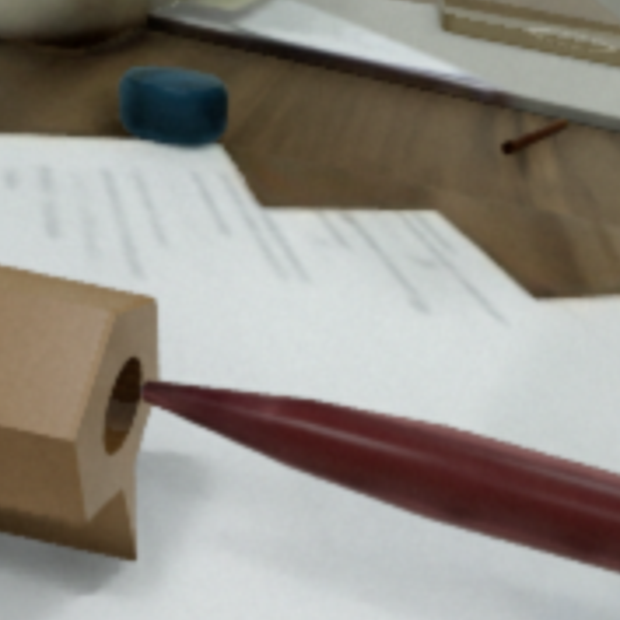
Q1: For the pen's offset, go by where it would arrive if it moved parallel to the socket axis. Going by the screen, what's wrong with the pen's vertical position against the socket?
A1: It's high
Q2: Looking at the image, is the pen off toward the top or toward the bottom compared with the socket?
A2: It's off toward the top of the image.
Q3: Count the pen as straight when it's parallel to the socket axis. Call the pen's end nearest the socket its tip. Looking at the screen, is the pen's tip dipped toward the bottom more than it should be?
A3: No
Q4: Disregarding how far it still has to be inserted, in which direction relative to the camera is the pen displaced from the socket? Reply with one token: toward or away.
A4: toward
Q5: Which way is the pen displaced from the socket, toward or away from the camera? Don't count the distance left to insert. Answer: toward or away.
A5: toward
